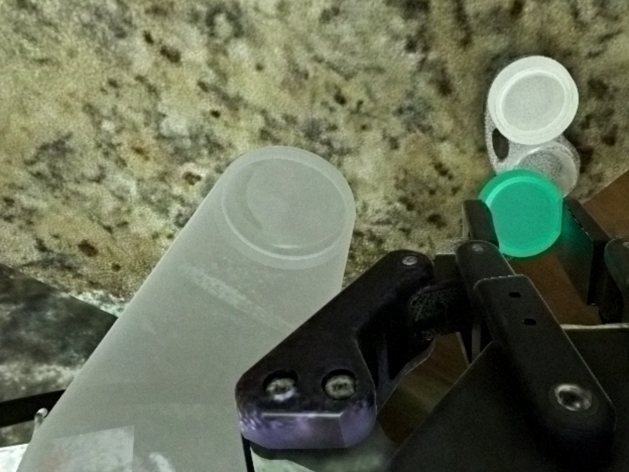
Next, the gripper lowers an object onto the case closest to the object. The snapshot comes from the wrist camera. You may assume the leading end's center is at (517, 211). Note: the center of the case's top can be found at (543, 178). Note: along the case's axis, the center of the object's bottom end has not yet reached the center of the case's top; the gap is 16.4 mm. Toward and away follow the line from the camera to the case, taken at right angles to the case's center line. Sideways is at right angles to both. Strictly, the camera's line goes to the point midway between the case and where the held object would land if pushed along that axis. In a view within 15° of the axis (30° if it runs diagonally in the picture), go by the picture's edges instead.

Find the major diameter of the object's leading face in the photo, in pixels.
85

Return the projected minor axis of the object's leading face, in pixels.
82

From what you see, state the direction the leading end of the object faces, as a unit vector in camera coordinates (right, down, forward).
[-0.01, -0.14, 0.99]

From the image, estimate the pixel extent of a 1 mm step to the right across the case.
2.6

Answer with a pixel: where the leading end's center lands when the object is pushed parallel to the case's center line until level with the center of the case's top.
(510, 187)

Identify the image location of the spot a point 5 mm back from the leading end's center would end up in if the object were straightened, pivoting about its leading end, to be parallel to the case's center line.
(520, 219)

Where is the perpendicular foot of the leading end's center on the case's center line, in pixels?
(554, 201)

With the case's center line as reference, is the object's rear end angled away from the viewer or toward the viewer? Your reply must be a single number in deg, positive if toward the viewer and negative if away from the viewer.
22

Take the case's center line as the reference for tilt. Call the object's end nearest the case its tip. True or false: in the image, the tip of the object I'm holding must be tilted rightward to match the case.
True

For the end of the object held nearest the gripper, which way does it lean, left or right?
right

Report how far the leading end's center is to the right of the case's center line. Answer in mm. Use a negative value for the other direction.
-14

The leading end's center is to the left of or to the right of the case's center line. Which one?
left
